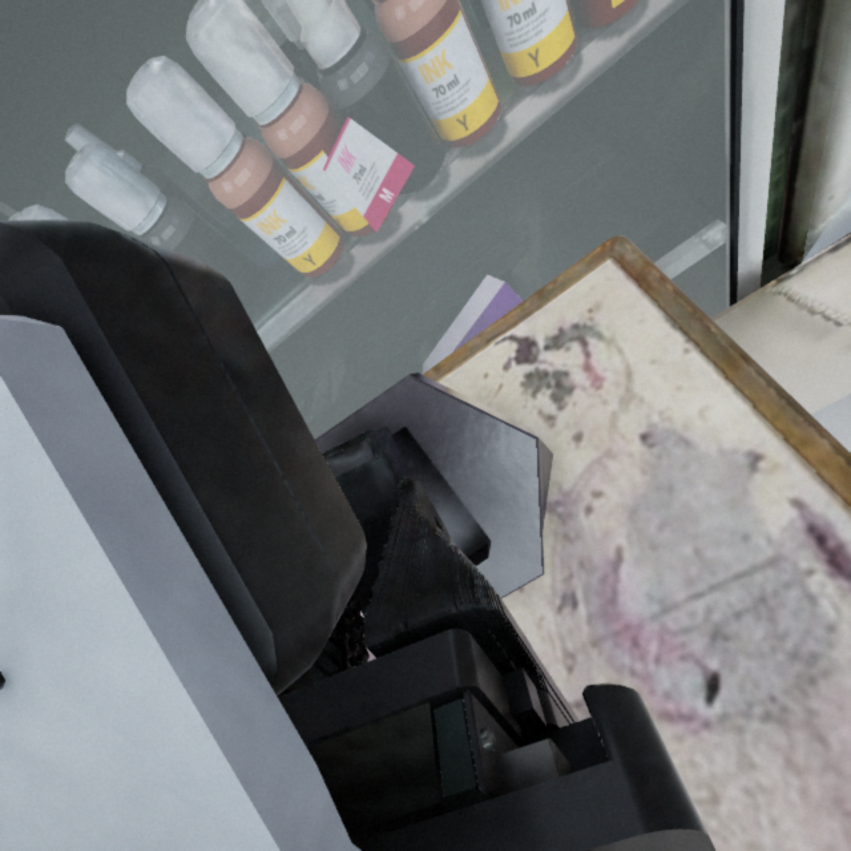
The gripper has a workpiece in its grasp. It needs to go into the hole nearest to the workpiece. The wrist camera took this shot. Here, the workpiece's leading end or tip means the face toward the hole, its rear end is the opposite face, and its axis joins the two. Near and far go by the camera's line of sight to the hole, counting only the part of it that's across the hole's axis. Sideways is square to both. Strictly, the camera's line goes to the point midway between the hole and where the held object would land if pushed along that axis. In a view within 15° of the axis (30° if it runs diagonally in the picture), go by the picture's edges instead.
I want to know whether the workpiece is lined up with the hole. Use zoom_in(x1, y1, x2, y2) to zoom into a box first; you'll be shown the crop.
zoom_in(250, 350, 550, 650)
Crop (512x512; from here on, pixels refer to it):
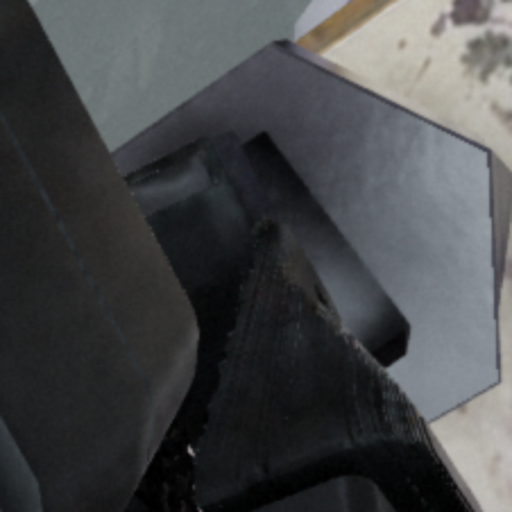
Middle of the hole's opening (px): (289, 277)
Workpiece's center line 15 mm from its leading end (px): (218, 300)
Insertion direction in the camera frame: [0.10, -0.14, 0.99]
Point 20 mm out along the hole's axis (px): (277, 311)
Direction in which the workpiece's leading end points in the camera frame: [0.16, -0.06, 0.99]
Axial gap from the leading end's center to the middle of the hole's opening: 0.008 m
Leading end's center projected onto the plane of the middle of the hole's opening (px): (244, 268)
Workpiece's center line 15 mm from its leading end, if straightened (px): (222, 307)
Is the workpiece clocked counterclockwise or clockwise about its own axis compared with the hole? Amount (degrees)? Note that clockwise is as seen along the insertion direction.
8.0° clockwise
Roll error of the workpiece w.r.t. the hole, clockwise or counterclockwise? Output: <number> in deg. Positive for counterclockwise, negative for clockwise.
-8.0
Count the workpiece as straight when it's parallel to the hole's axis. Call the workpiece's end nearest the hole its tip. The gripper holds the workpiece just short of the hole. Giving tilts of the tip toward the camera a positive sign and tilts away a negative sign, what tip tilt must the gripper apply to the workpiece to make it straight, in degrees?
+2.9°
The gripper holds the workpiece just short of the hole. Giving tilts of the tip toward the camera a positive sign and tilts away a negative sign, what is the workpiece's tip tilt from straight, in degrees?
-2.9°
